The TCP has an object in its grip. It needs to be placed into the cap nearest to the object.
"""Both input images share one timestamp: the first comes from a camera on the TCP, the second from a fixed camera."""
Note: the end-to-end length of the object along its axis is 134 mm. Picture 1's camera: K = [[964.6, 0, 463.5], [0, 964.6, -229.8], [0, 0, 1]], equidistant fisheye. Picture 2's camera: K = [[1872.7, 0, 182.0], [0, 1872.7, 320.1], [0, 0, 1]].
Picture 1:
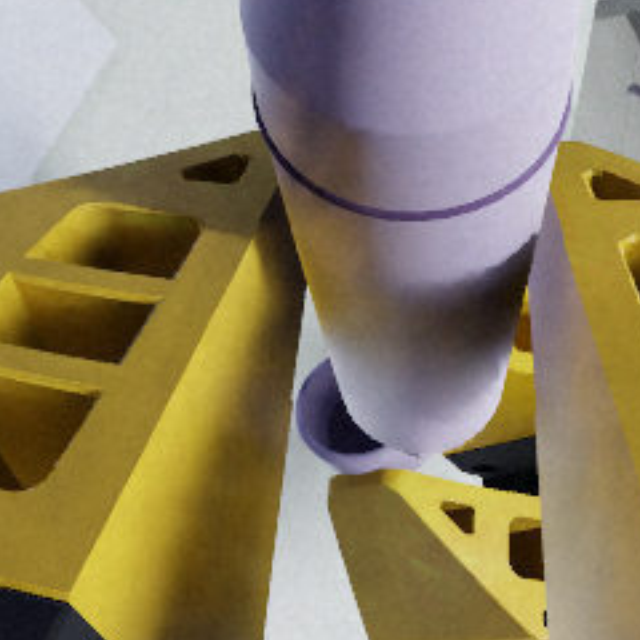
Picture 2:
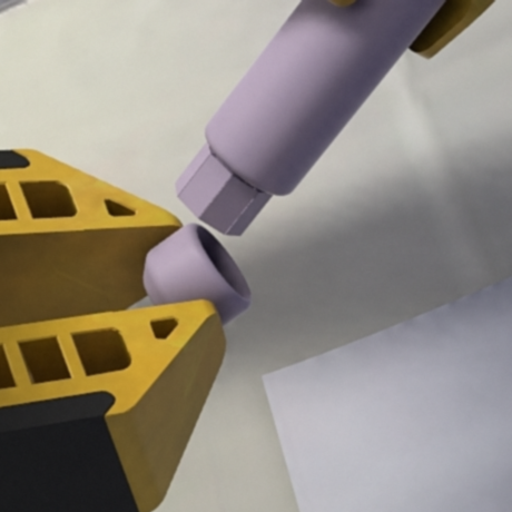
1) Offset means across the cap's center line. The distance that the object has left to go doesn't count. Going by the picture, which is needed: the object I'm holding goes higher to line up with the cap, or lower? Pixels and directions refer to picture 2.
lower
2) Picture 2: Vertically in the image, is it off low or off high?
High
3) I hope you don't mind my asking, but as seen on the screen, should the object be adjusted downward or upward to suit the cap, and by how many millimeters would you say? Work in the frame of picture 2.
Downward, 10.6 mm
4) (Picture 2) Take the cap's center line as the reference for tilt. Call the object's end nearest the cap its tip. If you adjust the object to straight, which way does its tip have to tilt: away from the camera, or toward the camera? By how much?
Toward the camera, 7 degrees
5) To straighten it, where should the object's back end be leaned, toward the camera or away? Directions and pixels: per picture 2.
It should be leaned away from the camera.
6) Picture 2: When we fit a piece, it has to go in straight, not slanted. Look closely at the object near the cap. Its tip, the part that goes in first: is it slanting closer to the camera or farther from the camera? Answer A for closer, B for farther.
B
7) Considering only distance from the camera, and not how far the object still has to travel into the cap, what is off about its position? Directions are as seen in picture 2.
It is too close to the camera
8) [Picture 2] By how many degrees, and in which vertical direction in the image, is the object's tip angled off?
15° down
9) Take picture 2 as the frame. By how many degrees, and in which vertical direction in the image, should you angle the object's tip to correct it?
15° up
